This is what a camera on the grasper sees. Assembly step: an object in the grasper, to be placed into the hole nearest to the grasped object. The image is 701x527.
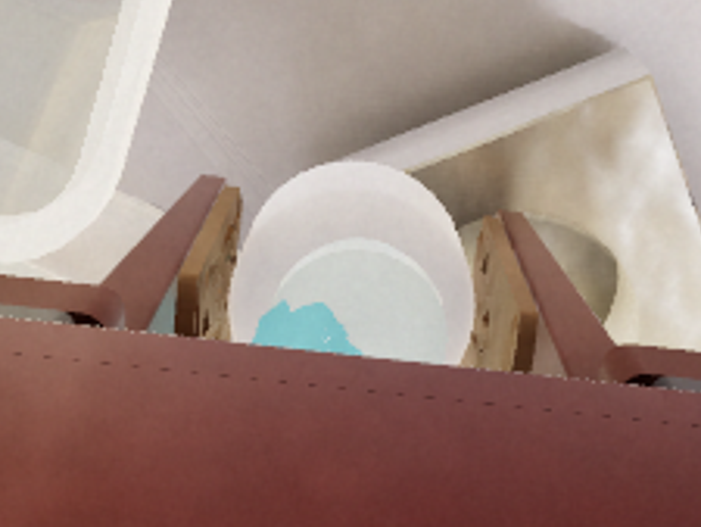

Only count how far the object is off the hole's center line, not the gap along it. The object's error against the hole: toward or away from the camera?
Toward
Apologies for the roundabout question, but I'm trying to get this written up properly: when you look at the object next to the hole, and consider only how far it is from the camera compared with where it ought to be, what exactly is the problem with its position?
It's too close to the camera
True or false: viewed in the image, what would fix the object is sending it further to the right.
True
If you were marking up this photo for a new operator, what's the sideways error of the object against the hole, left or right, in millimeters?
Left, 24 mm
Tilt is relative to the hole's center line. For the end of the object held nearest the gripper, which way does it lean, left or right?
right
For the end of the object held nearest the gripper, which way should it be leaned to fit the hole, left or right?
left
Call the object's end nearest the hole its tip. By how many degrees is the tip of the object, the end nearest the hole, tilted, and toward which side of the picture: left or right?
4.4° to the left
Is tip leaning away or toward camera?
away
